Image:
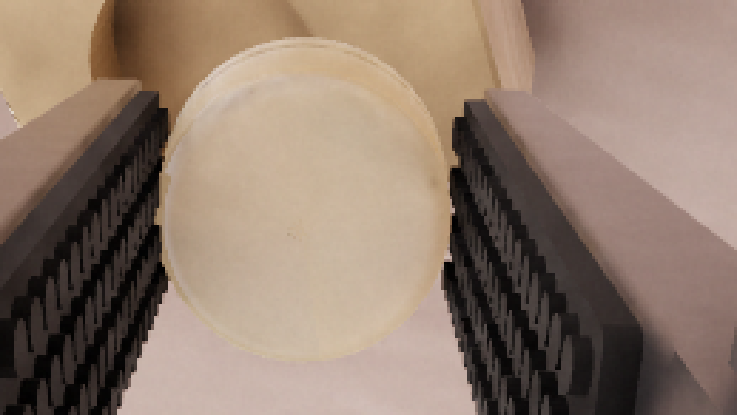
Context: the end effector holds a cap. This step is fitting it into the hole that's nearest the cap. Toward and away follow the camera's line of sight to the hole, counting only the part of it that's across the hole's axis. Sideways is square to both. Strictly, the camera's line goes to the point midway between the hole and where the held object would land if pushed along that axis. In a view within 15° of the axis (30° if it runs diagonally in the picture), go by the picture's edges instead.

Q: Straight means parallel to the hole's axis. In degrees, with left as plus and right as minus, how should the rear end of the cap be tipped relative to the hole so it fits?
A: +3°

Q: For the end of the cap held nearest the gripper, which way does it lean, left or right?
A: right

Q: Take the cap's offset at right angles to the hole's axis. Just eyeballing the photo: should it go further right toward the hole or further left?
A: It should go further left.

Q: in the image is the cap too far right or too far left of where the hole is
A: too far right

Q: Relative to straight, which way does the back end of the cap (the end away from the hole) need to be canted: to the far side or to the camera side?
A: Far side

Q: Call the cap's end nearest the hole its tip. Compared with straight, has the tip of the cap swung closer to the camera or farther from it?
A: farther

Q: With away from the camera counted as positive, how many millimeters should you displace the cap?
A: 10.6 mm
